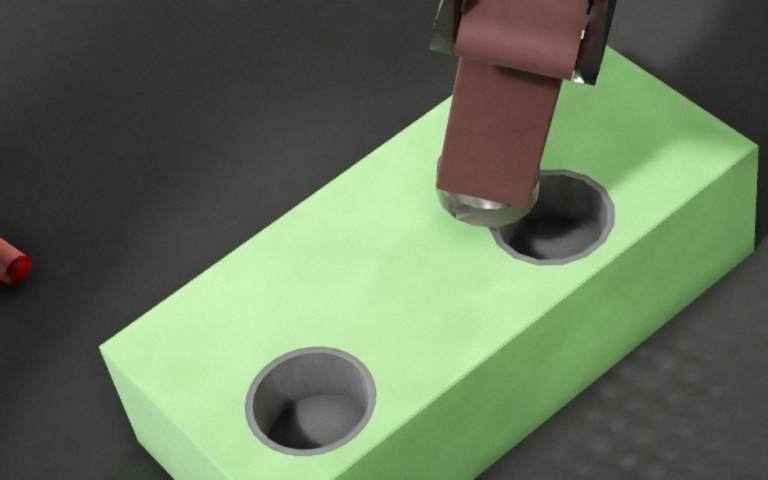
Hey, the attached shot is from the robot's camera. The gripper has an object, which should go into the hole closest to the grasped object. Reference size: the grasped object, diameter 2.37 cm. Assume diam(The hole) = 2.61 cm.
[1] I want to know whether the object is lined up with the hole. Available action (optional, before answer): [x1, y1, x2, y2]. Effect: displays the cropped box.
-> [250, 0, 690, 440]
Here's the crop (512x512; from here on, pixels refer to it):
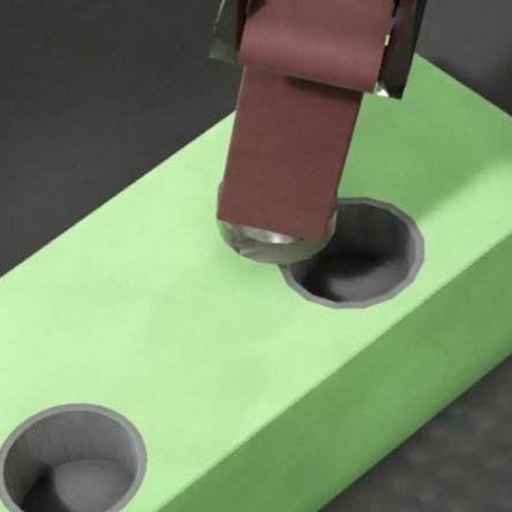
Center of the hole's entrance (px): x=350, y=251
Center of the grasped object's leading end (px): x=275, y=219
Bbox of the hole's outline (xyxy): [286, 203, 415, 302]
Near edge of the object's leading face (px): x=280, y=265
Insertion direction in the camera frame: [0.13, 0.64, 0.76]
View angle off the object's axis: 42°
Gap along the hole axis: 11 mm
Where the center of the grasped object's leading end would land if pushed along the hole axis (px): x=280, y=254

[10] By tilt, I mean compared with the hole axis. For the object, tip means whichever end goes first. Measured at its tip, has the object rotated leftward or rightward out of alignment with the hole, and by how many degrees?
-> Leftward, 7°

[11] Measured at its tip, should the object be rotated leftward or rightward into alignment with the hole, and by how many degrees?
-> Rightward, 7°

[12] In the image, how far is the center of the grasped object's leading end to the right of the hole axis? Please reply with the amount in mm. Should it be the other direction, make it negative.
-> -14

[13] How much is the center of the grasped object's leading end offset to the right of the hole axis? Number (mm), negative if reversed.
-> -14

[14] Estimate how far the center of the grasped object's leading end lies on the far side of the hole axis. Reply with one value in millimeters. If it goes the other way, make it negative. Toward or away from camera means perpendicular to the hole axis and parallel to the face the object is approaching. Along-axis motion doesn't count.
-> 1

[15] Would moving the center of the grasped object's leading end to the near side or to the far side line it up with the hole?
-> Near side
